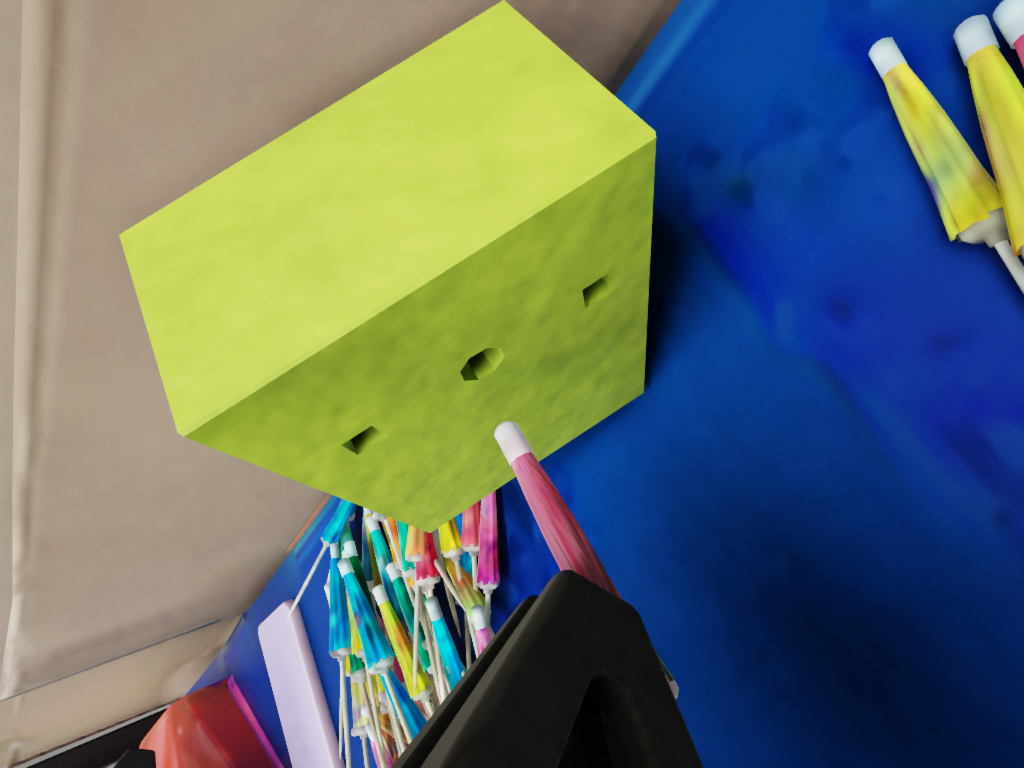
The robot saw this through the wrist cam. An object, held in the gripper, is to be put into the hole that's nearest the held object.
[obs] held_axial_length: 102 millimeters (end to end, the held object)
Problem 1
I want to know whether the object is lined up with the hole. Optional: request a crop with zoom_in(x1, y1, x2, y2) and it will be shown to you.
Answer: zoom_in(370, 320, 640, 590)
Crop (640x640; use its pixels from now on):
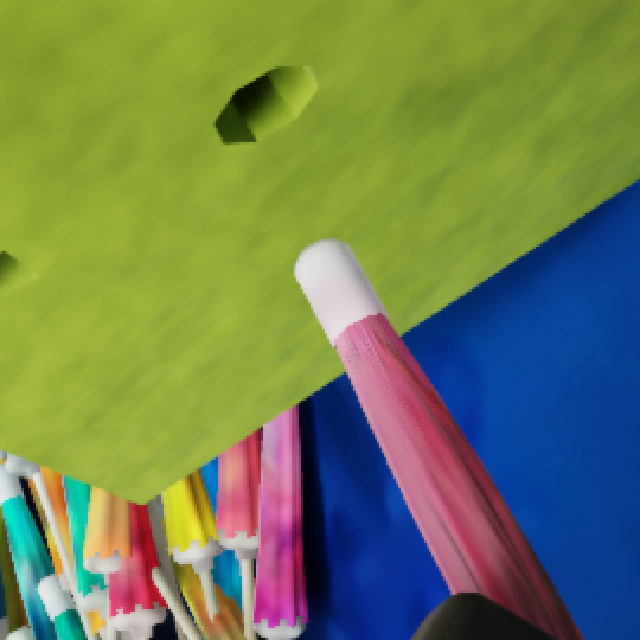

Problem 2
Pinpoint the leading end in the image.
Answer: (316, 249)

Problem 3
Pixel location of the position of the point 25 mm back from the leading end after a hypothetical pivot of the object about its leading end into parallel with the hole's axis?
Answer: (483, 510)

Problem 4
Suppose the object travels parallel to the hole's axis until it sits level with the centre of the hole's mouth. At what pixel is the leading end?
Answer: (258, 158)

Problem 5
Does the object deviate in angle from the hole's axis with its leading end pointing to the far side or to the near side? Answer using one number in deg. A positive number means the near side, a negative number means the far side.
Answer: -3

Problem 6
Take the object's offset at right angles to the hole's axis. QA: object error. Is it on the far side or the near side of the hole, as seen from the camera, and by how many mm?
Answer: Far side, 7 mm

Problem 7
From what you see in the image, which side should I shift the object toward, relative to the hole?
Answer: The right

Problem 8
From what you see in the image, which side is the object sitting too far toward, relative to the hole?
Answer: The left
